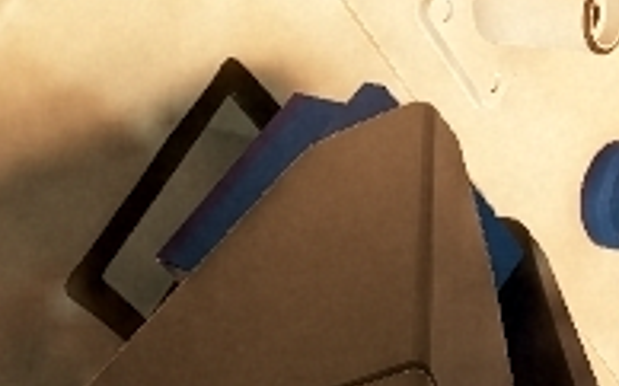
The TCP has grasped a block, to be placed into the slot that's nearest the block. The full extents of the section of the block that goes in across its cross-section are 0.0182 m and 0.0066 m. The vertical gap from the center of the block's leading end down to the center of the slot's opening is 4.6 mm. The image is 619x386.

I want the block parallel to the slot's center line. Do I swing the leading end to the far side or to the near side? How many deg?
near side, 8 degrees
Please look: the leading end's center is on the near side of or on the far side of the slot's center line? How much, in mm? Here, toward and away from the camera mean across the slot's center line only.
far side, 1.7 mm
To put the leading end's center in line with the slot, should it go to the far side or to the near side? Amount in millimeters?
near side, 1.7 mm
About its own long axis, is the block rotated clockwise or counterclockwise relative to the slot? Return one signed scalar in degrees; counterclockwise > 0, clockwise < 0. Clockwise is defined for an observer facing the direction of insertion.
-3
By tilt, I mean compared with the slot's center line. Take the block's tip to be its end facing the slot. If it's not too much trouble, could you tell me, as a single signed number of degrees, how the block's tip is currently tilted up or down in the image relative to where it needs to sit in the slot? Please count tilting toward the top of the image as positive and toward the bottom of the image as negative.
+3°
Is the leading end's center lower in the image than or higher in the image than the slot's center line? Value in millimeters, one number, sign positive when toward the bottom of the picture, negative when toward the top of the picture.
-1.9
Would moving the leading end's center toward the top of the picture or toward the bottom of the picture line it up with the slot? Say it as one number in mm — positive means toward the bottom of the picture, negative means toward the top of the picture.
1.9
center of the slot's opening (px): [192, 205]
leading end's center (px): [249, 197]
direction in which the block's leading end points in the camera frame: [-0.62, -0.12, 0.78]
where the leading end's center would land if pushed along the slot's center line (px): [213, 188]
